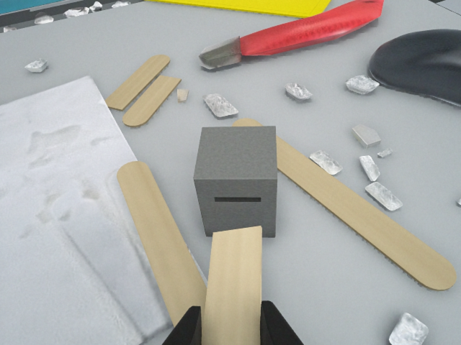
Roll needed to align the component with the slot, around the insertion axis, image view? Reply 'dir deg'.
cw 16
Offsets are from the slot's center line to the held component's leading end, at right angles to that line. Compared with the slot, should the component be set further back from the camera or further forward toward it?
Further back
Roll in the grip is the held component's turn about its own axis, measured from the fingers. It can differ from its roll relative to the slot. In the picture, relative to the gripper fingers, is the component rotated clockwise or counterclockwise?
It's rotated counterclockwise.
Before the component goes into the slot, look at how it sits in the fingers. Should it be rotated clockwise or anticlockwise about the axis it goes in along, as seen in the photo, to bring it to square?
It should be rotated clockwise.
